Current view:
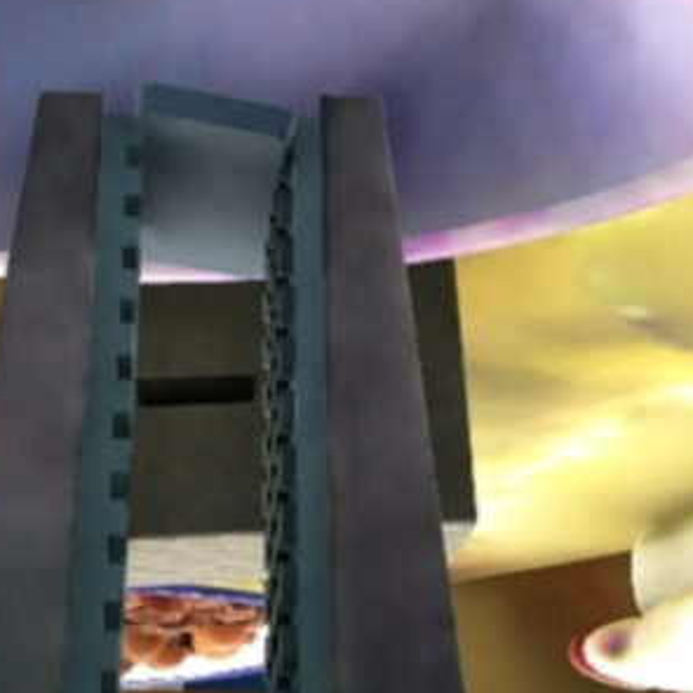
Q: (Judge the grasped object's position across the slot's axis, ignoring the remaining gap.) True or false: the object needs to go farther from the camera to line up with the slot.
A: False
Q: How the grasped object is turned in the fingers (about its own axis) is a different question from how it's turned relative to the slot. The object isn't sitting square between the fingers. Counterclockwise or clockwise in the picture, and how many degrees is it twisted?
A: Clockwise, 10.0°
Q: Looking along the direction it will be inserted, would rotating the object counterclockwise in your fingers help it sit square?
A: Yes
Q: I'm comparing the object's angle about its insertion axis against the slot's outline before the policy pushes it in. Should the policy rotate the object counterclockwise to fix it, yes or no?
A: Yes.
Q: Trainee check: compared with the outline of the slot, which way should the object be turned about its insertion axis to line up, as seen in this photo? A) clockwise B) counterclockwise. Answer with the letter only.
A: B
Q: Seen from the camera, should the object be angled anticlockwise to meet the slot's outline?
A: Yes
